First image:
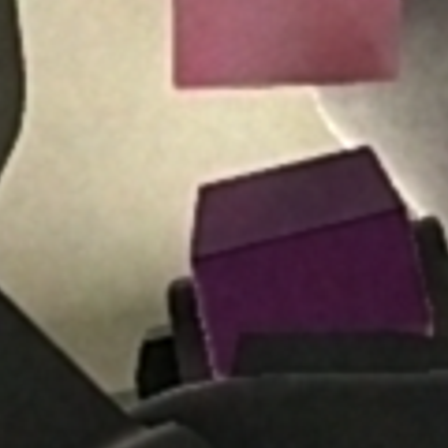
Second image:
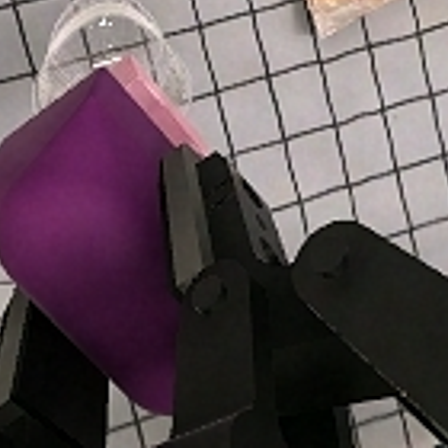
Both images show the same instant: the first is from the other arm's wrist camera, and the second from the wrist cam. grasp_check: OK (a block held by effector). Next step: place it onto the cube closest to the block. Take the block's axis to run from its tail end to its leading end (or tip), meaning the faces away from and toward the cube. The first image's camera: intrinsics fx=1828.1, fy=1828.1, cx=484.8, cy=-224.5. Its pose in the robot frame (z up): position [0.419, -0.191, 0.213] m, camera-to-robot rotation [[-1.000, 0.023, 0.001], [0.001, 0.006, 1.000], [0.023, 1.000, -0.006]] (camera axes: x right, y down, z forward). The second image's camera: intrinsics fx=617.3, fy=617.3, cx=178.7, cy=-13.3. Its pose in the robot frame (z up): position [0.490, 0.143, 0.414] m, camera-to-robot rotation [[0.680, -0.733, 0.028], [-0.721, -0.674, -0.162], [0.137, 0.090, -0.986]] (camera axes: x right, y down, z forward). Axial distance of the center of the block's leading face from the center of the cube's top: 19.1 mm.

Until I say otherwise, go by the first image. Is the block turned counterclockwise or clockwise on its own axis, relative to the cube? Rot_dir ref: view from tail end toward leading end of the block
clockwise
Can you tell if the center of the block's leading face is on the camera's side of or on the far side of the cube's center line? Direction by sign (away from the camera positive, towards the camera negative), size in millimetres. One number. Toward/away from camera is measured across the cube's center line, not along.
-0.2
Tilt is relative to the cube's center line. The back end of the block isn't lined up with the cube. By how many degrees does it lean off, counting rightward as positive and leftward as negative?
+11°
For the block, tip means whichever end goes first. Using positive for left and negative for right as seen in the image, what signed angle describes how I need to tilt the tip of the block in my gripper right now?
-11°
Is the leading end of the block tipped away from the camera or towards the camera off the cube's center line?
away
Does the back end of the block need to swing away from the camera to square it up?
Yes
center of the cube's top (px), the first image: (285, 70)
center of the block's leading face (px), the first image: (290, 194)
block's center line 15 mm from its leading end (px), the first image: (310, 288)
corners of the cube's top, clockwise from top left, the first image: (181, 58), (387, 50), (402, 84), (169, 94)
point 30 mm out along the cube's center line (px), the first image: (290, 263)
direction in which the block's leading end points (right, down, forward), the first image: [-0.21, -0.98, 0.02]
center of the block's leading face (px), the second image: (137, 200)
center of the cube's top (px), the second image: (133, 167)
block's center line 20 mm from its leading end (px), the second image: (133, 257)
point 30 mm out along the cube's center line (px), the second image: (141, 220)
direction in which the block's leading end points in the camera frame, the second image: [-0.02, -0.24, 0.97]
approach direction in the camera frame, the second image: [-0.14, -0.09, 0.99]
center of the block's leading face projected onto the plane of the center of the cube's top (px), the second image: (132, 168)
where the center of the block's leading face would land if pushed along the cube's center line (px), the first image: (287, 71)
